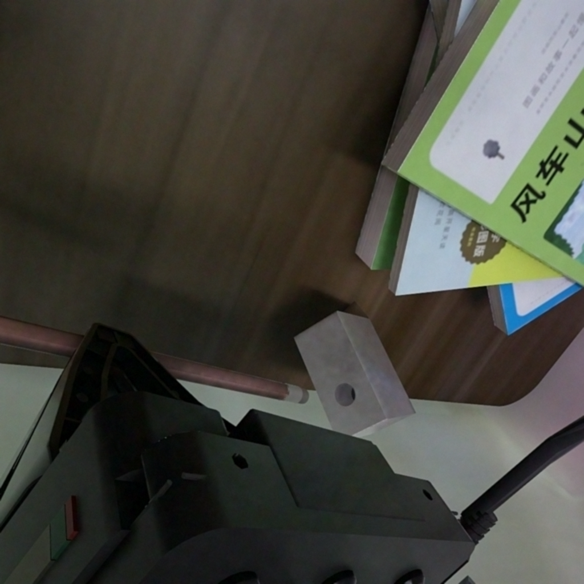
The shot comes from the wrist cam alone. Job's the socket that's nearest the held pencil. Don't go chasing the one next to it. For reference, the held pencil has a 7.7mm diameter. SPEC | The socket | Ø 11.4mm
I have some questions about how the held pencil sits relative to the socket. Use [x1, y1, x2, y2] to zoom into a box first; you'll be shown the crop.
[230, 330, 370, 470]
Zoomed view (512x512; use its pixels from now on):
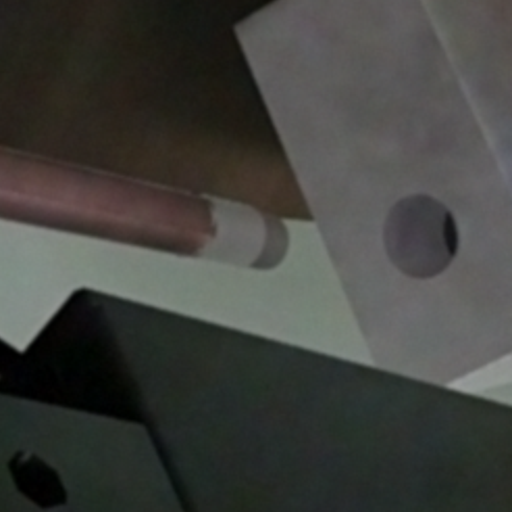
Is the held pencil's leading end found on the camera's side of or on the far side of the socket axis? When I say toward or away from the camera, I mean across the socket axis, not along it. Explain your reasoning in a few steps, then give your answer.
Leading end at (271, 243), socket at (419, 236)
Gap along the axis ≈ 31.6 mm
Pushed straight in, it lands at (385, 234)
Its miss has a component of 33.7 px away from the camera
Scale that way ≈ 6.49 px/mm
Offset = 33.7 / 6.49 = 5.2 mm
Final answer: far side
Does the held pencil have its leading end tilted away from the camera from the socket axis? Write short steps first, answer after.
Leading end at (271, 243)
30 mm back along its center line: (105, 206)
If it were straight, that would be at (134, 253)
The difference has a component of 29.9 px away from the camera
At about 7.38 px/mm, that's 29.9 / 7.38 = 4.1 mm
Its tail end leans asin(4.1 / 30) = 8° that way, so its leading end points towards the camera
Final answer: no
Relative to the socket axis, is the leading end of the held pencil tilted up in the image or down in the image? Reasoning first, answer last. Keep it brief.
Leading end at (271, 243)
30 mm back along its center line: (105, 206)
If it were straight, that would be at (134, 253)
The difference has a component of 49.9 px up in the image
At about 9.22 px/mm, that's 49.9 / 9.22 = 5.4 mm
Its tail end leans asin(5.4 / 30) = 10° that way, so its leading end points down in the image
Final answer: down
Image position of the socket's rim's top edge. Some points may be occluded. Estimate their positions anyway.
(415, 193)
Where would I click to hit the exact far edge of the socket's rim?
(382, 239)
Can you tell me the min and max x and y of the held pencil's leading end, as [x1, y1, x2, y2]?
[250, 215, 293, 271]
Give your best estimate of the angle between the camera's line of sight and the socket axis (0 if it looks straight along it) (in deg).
26
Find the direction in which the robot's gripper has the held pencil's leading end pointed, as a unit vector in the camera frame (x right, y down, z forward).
[0.64, 0.29, 0.71]
